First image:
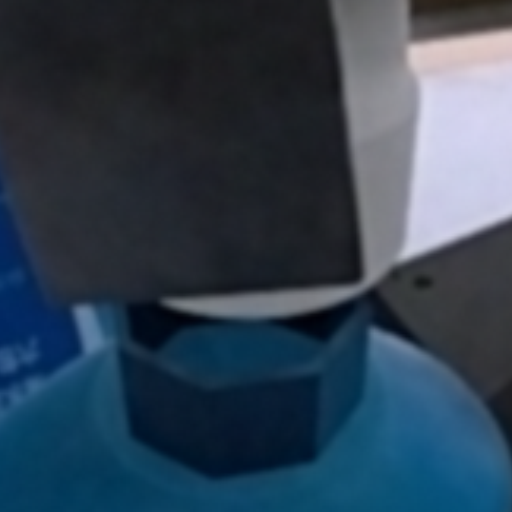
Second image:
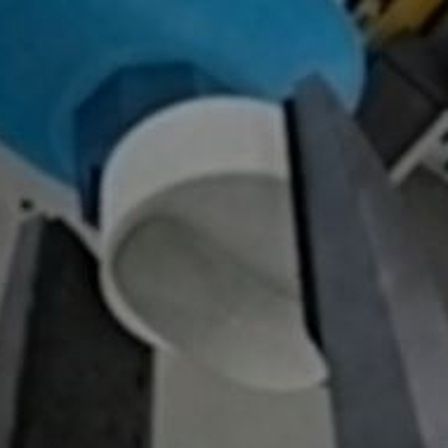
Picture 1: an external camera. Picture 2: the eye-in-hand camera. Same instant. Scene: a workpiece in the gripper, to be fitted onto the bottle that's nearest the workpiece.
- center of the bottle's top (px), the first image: (236, 296)
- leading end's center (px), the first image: (253, 220)
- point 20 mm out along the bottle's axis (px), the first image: (232, 112)
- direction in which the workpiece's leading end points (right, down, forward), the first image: [0.01, 0.87, 0.49]
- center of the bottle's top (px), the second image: (166, 188)
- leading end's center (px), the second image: (219, 191)
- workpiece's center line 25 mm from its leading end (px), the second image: (235, 325)
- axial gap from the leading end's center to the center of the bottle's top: 4.3 mm
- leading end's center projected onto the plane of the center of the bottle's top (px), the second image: (216, 170)
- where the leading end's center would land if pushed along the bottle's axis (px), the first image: (254, 254)

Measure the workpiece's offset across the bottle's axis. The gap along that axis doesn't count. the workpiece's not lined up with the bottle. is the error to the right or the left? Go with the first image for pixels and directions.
to the right

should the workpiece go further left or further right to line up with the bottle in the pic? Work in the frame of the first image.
further left

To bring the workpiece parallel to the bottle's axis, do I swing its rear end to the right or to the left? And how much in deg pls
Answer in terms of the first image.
right, 1 degree

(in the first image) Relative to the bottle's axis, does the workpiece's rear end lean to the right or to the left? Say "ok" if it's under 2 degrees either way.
ok

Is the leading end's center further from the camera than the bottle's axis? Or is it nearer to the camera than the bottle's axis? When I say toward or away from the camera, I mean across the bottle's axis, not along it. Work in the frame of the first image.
further

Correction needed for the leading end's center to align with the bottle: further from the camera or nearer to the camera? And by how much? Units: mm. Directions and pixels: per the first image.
nearer, 7.2 mm

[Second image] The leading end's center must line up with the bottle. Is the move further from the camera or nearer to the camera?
further

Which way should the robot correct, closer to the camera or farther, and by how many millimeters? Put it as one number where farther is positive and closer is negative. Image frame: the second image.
+2.2 mm
